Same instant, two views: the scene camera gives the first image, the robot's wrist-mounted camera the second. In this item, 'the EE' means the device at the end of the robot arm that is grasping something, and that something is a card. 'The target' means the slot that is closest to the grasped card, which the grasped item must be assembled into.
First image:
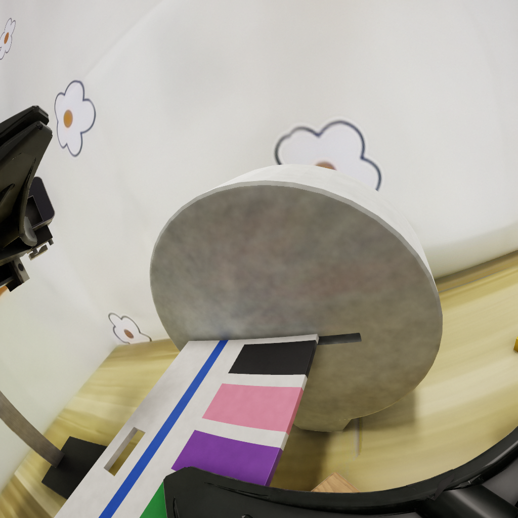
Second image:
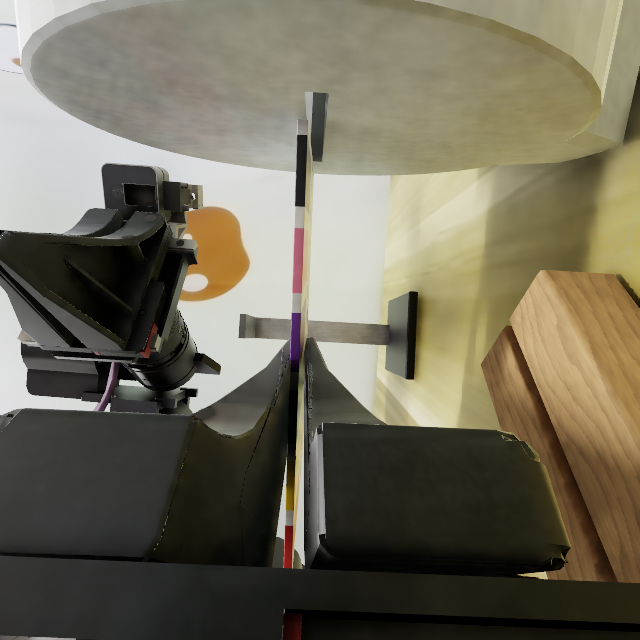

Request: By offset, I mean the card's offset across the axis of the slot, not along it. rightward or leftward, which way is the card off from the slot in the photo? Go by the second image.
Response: leftward
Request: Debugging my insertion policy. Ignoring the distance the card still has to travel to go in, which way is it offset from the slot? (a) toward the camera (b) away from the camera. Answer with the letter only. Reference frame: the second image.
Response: b
